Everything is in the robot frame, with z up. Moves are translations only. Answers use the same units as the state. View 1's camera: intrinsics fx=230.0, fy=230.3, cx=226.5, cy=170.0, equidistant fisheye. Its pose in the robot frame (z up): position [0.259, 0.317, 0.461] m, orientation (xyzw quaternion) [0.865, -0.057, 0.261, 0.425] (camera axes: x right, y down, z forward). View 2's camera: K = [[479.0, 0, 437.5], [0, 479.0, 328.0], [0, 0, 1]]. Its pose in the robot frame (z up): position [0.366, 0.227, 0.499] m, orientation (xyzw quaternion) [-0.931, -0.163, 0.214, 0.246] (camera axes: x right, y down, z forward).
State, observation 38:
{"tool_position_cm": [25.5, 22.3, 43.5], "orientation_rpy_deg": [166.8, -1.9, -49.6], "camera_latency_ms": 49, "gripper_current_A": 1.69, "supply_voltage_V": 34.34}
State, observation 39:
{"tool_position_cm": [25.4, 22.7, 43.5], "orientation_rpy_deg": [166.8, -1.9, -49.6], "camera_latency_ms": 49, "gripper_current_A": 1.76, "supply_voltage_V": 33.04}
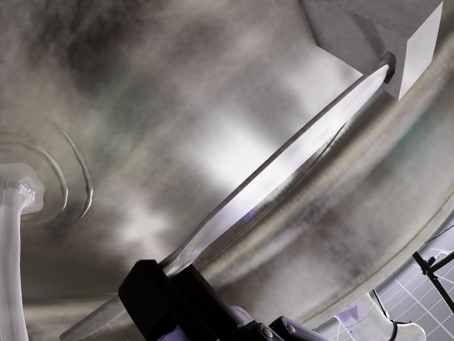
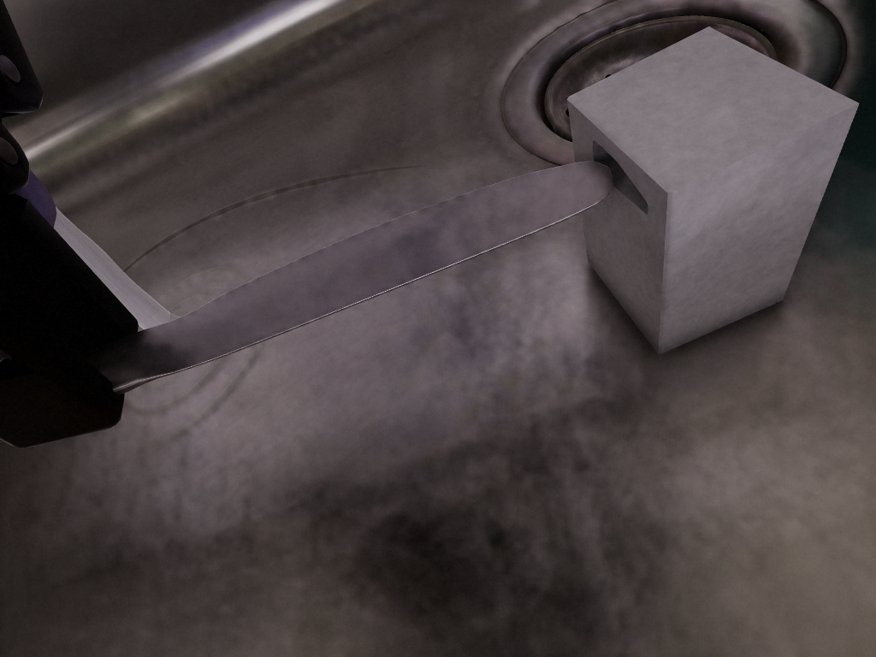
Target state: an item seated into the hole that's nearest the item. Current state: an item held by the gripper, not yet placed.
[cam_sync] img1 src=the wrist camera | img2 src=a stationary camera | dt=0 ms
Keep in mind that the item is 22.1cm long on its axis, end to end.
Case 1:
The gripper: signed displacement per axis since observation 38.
[-0.1, 0.4, 0.0]
